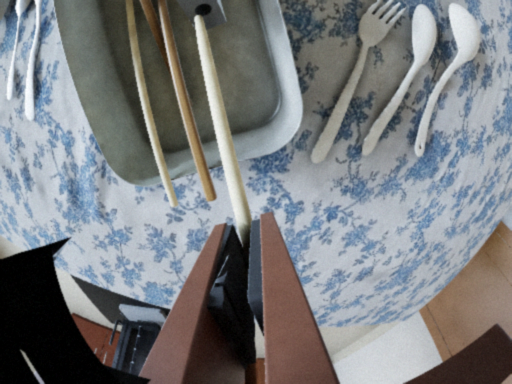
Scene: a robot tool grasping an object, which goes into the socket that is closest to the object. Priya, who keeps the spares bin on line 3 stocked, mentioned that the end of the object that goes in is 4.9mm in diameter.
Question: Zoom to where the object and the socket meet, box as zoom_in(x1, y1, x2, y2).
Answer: zoom_in(150, 0, 250, 100)
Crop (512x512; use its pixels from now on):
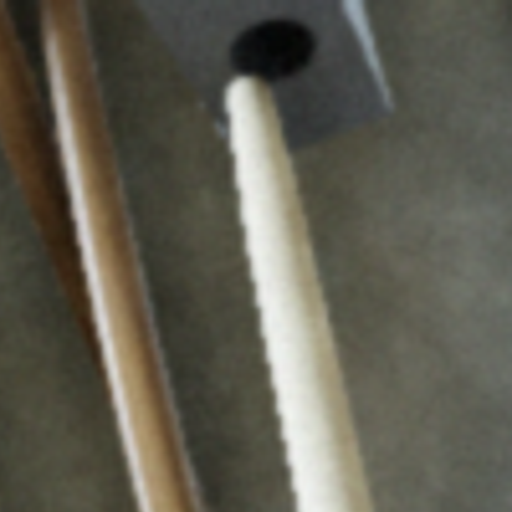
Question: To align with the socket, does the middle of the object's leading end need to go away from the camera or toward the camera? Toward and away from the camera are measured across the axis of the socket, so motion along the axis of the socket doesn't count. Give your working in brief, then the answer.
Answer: Leading end at (247, 86), socket at (272, 50)
Gap along the axis ≈ 1.0 mm
Pushed straight in, it lands at (246, 80)
Its miss has a component of 23.3 px away from the camera
Scale that way ≈ 7.43 px/mm
Offset = 23.3 / 7.43 = 3.1 mm
Final answer: toward
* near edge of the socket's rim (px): (267, 20)
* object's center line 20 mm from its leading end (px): (275, 228)
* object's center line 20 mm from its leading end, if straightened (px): (274, 228)
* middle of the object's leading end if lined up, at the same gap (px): (274, 57)
